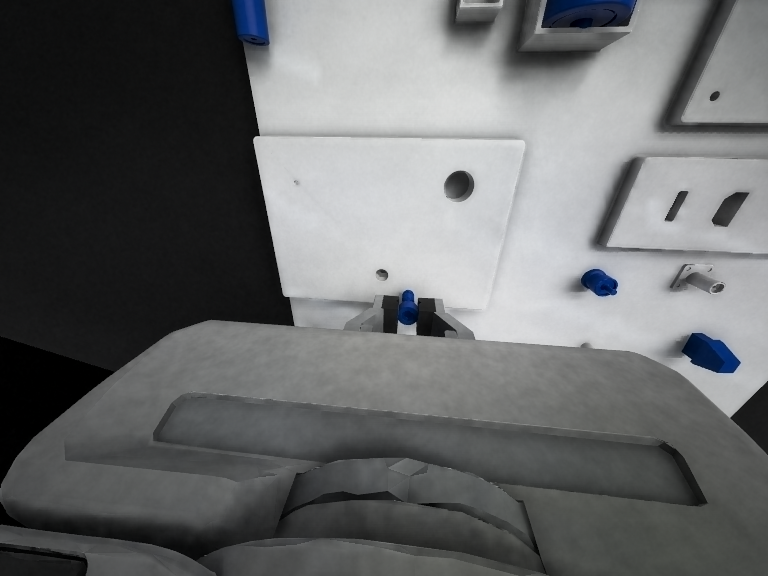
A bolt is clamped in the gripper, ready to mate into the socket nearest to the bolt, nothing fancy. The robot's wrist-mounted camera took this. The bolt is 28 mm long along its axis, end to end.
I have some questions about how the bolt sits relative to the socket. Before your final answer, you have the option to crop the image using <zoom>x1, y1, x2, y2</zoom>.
<zoom>350, 230, 470, 350</zoom>
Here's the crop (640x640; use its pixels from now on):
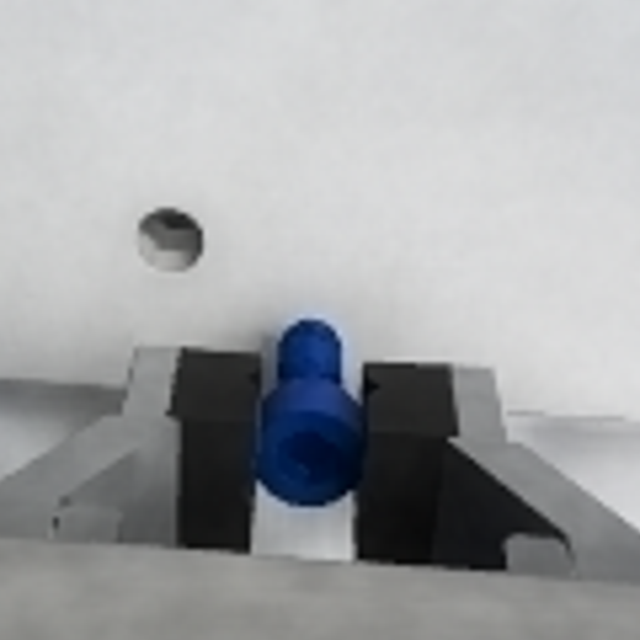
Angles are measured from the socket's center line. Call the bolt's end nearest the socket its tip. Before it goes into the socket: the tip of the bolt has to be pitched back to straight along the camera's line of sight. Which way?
Toward the lens
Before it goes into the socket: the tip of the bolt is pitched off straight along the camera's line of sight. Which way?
Away from the lens
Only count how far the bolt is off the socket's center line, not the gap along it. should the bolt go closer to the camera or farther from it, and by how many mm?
closer to the camera, 9.3 mm
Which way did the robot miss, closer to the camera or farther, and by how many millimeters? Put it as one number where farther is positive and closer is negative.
+9.3 mm
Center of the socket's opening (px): (168, 242)
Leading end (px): (310, 347)
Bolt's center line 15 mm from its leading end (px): (309, 403)
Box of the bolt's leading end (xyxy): [279, 318, 342, 375]
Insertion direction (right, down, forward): [0.10, -0.46, 0.88]
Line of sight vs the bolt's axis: 26 degrees
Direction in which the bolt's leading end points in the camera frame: [0.10, -0.41, 0.91]
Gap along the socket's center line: 0.60 cm
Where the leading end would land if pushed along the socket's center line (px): (311, 325)
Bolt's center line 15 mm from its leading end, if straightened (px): (308, 409)
